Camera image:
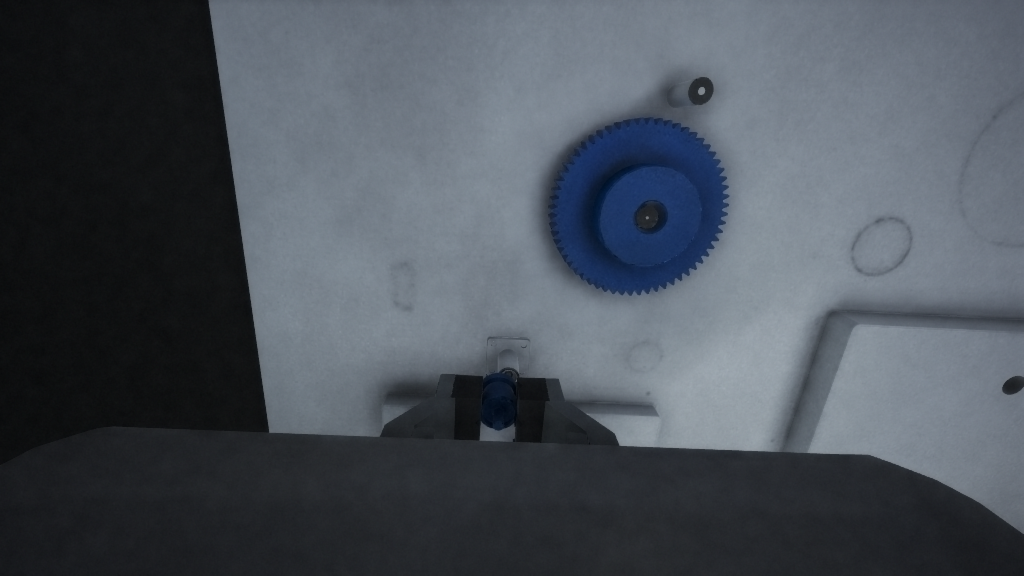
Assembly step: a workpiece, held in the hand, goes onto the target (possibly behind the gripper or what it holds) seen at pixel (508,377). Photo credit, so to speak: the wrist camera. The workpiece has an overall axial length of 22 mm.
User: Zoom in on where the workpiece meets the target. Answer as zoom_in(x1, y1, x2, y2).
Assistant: zoom_in(440, 350, 540, 450)
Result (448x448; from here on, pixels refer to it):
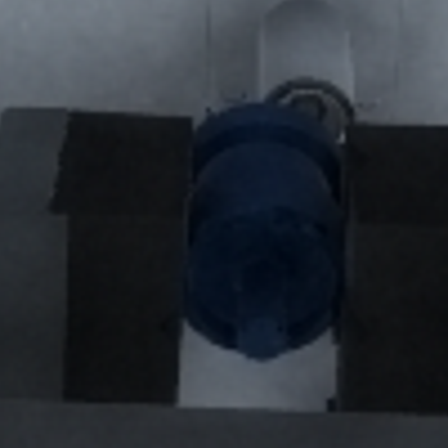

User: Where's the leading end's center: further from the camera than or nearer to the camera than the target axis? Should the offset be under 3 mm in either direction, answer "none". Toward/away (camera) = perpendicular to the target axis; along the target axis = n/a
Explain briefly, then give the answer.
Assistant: Leading end at (260, 176), target at (307, 124)
Gap along the axis ≈ 4.8 mm
Pushed straight on, it lands at (261, 144)
Its miss has a component of 18.8 px further from the camera
Scale that way ≈ 10.33 px/mm
Offset = 18.8 / 10.33 = 1.8 mm
Answer: none

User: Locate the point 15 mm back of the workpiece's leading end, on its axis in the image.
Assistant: (260, 283)

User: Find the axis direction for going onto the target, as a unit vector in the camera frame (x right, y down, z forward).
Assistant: [-0.03, -0.33, 0.94]

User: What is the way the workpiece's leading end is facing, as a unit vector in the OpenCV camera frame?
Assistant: [-0.03, -0.31, 0.95]

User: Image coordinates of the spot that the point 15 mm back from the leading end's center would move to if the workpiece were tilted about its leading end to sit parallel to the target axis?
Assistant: (260, 286)

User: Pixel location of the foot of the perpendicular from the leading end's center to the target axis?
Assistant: (308, 155)

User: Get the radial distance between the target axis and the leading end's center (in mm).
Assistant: 4.3
